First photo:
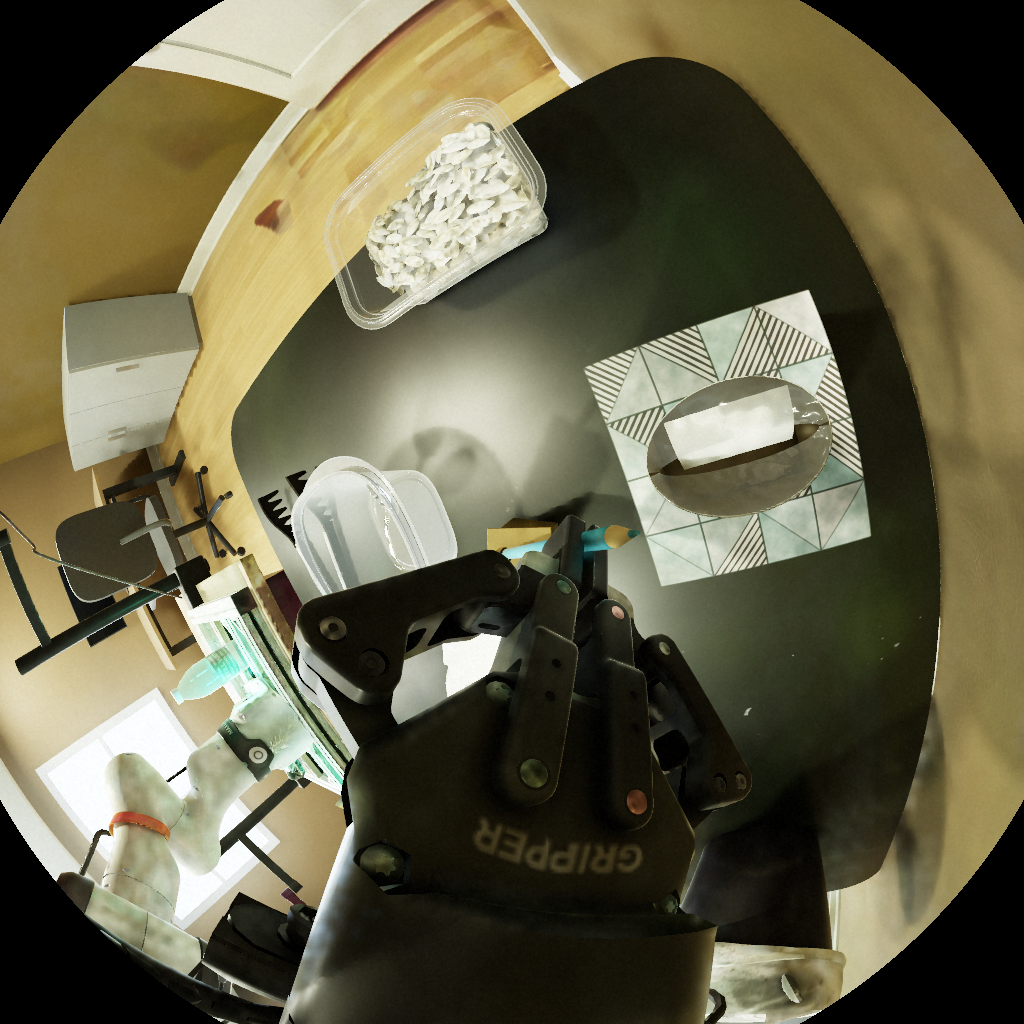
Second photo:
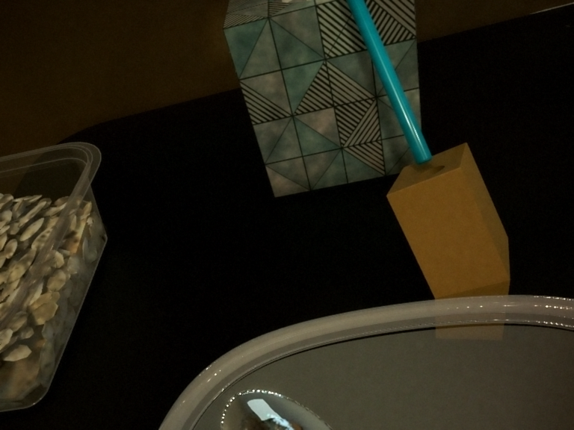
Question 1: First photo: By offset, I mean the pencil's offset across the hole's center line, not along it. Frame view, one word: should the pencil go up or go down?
down
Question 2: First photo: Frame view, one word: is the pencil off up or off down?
up
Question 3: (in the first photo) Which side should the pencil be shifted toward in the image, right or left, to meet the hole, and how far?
Left, 3 mm
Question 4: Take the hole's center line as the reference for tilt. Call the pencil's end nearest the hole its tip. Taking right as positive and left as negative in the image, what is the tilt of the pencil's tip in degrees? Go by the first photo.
-18°
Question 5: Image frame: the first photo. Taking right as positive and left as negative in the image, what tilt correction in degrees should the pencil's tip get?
18°
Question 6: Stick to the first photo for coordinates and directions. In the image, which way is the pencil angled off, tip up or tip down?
Tip down
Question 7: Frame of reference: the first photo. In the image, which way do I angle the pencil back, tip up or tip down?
Tip up
